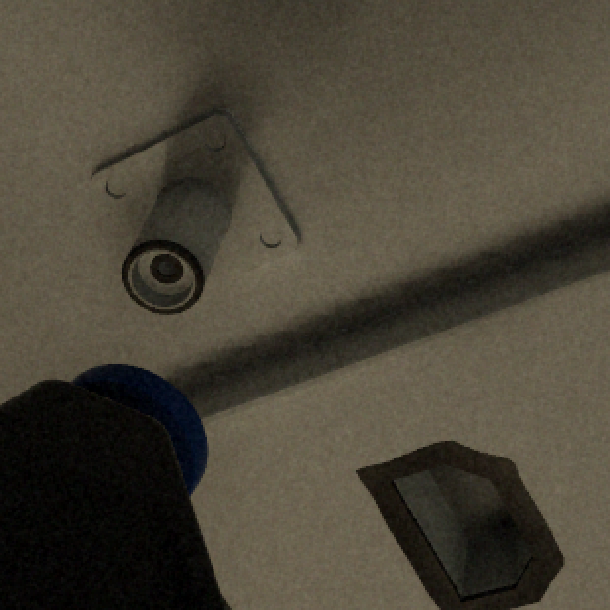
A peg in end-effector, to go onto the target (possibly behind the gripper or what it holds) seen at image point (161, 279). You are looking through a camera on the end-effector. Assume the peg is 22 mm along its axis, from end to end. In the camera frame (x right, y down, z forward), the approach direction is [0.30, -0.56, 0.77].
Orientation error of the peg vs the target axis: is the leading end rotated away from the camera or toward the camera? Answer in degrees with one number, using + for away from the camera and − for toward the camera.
3

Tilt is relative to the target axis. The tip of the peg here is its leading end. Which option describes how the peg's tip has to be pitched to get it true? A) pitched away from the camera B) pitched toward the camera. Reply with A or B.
B

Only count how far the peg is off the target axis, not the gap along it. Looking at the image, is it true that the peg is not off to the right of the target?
No

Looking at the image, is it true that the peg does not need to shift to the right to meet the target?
Yes

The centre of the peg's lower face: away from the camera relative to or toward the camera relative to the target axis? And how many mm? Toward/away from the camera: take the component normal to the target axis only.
away, 2.7 mm

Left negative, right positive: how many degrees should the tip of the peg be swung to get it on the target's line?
-10°

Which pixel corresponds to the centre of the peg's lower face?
(131, 436)

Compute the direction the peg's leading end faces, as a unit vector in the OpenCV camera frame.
[0.43, -0.45, 0.78]

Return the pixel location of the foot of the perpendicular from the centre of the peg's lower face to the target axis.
(105, 398)

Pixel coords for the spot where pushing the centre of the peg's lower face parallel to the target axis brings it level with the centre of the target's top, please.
(183, 314)

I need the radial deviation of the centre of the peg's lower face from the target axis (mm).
4.4 mm
